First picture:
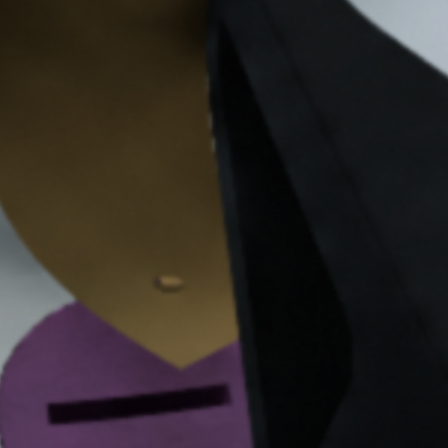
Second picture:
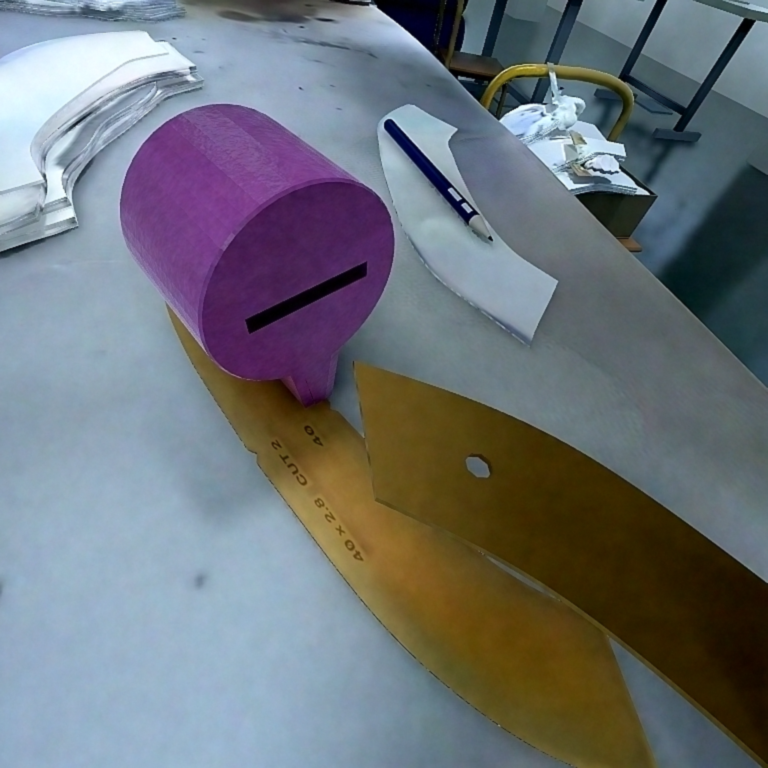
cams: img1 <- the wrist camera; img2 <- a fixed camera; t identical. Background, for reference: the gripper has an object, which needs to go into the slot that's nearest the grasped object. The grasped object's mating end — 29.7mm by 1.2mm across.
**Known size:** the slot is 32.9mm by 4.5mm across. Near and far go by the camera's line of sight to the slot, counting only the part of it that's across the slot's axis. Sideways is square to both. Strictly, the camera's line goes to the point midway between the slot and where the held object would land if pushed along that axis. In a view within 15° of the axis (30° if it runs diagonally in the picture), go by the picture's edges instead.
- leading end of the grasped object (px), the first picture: (180, 366)
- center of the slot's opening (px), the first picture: (139, 405)
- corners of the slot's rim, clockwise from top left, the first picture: (46, 403), (227, 383), (232, 404), (49, 425)
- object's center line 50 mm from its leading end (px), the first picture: (198, 212)
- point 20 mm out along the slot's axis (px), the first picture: (143, 364)
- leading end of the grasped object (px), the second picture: (353, 362)
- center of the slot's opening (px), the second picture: (311, 295)
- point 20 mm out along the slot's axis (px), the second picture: (367, 349)
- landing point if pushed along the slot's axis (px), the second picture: (289, 298)
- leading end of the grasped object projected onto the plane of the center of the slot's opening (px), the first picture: (172, 411)
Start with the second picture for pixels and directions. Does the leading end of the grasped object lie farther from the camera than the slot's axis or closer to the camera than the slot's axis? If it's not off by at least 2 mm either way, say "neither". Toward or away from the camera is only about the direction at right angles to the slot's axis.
closer
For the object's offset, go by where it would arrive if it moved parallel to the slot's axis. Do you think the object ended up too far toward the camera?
Yes
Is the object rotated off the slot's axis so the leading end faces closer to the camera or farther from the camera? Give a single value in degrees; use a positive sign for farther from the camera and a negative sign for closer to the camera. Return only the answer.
-1
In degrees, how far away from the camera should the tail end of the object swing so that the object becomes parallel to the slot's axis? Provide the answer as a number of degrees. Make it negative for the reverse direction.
-1
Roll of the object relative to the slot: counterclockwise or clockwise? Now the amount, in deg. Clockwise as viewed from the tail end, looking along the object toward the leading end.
clockwise, 12°
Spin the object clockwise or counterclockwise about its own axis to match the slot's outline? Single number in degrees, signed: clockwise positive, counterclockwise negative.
-12
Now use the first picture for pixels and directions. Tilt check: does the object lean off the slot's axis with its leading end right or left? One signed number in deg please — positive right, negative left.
+1
